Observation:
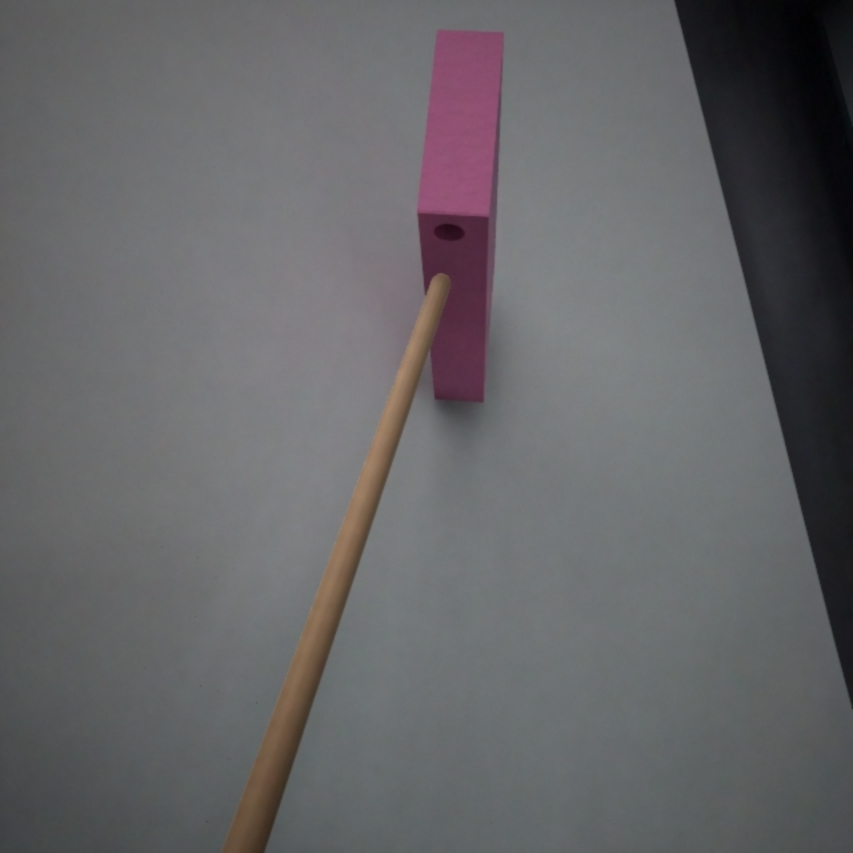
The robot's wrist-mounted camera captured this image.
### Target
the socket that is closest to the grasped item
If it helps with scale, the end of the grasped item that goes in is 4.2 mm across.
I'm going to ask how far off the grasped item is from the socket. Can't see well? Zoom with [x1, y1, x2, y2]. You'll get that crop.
[300, 190, 580, 470]
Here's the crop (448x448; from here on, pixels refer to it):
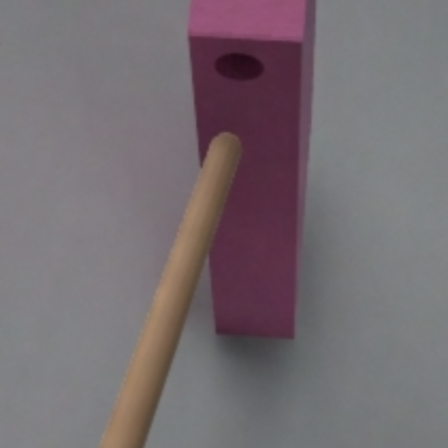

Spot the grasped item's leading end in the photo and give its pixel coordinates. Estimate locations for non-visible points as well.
(230, 137)

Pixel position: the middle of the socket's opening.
(239, 67)

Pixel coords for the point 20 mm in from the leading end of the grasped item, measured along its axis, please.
(183, 271)

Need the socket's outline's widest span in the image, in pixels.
50 px

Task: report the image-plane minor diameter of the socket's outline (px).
27 px

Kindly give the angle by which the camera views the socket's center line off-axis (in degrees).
58.2°

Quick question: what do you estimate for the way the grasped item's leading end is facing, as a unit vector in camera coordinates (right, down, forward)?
[0.27, -0.84, 0.48]

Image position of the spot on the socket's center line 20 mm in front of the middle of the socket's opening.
(224, 218)

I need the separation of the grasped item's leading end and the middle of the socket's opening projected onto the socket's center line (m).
0.007 m

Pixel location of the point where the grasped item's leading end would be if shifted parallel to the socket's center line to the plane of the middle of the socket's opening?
(234, 88)

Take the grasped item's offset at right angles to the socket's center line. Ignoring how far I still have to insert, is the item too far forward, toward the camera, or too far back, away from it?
It's too far back.

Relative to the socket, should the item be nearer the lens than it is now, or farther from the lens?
Nearer

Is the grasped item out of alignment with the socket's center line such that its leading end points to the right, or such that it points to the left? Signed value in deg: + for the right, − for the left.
11.0

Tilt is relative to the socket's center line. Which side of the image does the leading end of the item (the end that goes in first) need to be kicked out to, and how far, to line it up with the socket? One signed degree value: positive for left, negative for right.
11.0°

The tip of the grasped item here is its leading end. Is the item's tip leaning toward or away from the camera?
It's leaning away from the camera.

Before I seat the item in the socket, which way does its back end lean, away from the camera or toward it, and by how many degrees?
Toward the camera, by 8.3 degrees.

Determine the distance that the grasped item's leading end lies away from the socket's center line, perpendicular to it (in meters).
0.005 m
